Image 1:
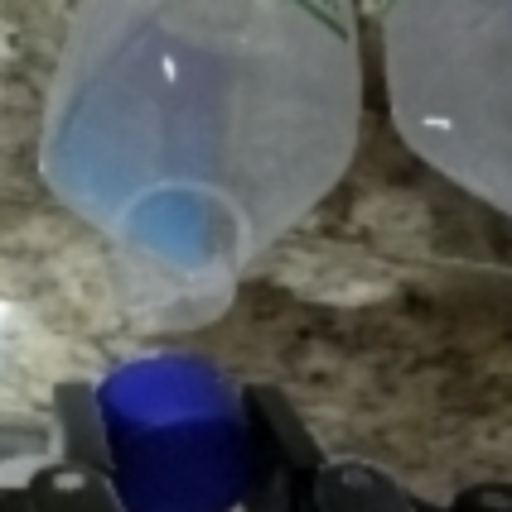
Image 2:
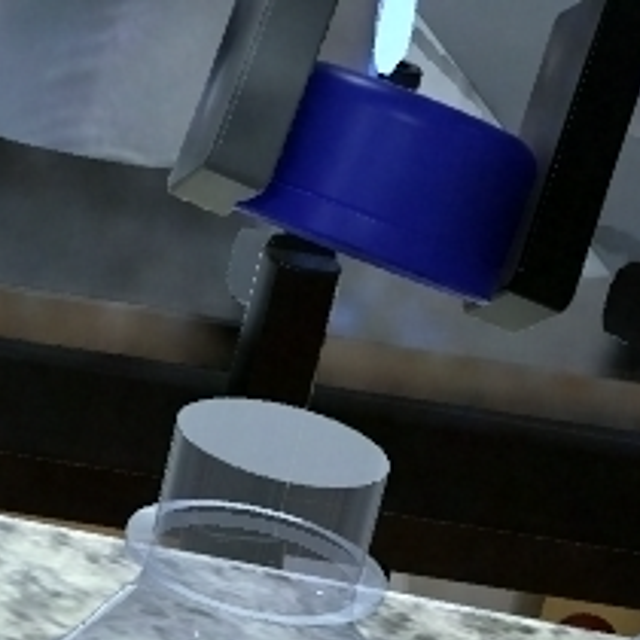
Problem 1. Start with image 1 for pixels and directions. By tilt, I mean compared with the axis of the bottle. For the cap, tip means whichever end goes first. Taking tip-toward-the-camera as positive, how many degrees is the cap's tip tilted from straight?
-17 degrees
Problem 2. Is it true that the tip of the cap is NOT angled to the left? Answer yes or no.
no
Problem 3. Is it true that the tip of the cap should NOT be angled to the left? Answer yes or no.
yes
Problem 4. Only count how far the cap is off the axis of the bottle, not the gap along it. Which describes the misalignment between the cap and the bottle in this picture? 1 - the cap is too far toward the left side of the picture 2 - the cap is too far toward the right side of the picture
2
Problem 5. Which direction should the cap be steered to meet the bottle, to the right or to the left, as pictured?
It should be steered to the left.
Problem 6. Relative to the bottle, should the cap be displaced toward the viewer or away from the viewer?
Toward the viewer
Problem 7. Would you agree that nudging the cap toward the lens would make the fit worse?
No
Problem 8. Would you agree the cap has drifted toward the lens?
No
